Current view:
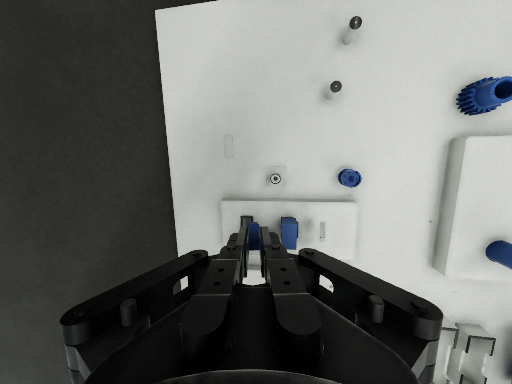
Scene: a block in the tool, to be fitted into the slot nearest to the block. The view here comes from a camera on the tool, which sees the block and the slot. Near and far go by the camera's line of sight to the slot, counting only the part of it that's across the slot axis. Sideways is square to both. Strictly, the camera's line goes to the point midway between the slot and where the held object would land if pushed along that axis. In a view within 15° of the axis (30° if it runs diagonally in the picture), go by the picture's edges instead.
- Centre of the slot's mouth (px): [247, 228]
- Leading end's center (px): [254, 232]
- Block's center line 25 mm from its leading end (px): [253, 243]
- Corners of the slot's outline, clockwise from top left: [242, 217], [250, 218], [251, 238], [243, 238]
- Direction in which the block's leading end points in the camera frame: [0.01, -0.15, 0.99]
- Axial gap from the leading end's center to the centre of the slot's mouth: 0.0013 m
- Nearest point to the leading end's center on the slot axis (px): [246, 228]
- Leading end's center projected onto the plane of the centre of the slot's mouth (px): [254, 231]
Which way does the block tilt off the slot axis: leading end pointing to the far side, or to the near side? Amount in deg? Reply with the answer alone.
Far side, 5 deg
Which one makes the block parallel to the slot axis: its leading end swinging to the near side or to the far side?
Near side
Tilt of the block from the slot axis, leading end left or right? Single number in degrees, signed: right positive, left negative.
-7
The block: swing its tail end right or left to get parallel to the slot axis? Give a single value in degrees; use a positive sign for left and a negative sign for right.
7
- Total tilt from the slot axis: 8 deg
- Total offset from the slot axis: 0.0071 m
